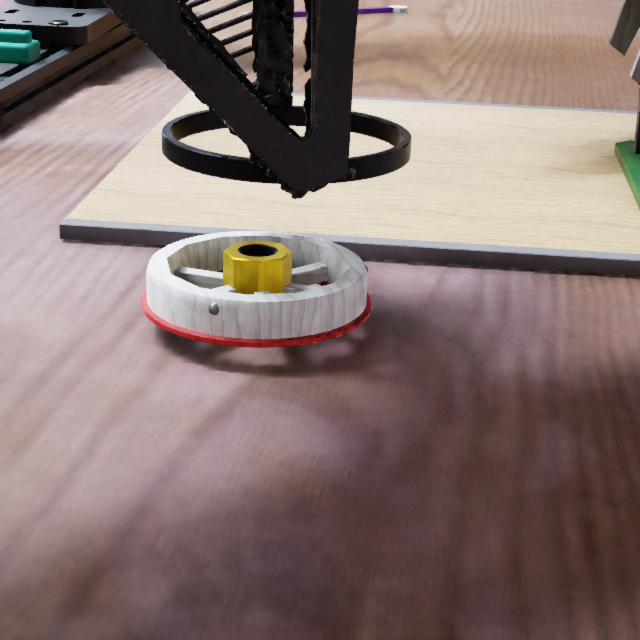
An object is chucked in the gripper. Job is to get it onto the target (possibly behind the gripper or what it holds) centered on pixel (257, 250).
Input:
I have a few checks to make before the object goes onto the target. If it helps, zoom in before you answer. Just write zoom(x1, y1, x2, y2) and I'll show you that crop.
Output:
zoom(80, 0, 440, 360)
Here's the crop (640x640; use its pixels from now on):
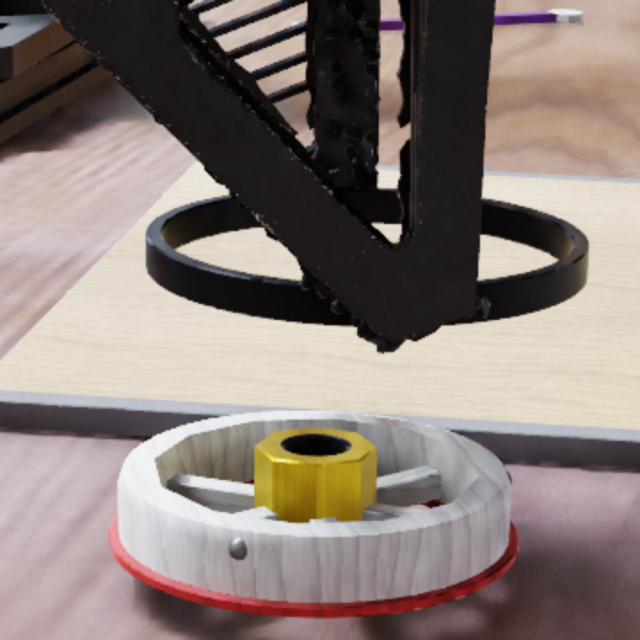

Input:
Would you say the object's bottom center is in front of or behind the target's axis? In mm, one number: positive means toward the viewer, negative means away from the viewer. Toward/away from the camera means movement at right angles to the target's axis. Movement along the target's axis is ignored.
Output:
-2

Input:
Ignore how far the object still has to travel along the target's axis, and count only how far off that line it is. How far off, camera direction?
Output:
2 mm too far from the camera.
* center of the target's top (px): (315, 445)
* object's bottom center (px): (367, 269)
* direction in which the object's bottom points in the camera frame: [-0.03, 0.93, 0.36]

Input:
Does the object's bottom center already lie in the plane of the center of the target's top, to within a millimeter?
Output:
no
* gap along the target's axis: 30 mm
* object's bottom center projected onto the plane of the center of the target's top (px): (363, 441)
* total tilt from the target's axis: 0°
